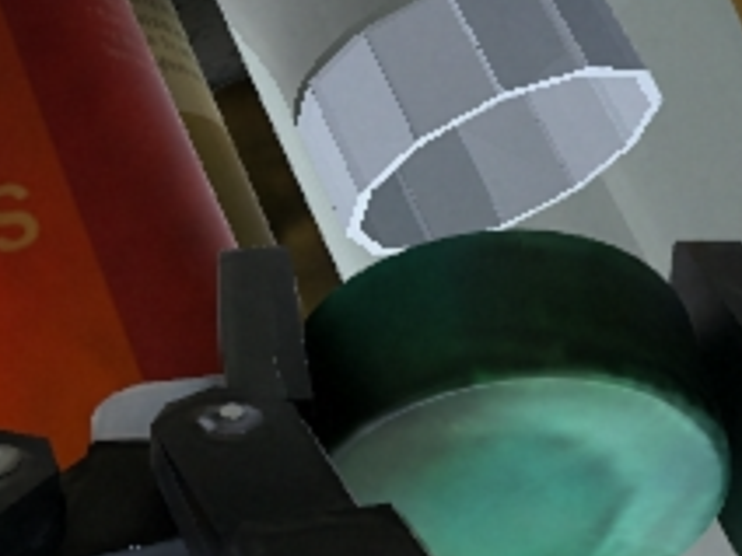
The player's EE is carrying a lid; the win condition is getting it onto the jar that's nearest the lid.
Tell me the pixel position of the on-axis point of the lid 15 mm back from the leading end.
[507, 487]
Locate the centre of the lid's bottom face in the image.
[484, 365]
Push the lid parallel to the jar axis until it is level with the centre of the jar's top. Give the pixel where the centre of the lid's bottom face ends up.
[409, 209]
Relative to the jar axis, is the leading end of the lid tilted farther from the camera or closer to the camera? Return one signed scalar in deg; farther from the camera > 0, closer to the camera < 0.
25
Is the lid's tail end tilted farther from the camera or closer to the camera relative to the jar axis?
Closer
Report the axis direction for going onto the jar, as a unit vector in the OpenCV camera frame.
[-0.36, -0.83, 0.44]
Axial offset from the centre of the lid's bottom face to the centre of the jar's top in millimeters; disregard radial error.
18.9 mm
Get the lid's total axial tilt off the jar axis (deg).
28°
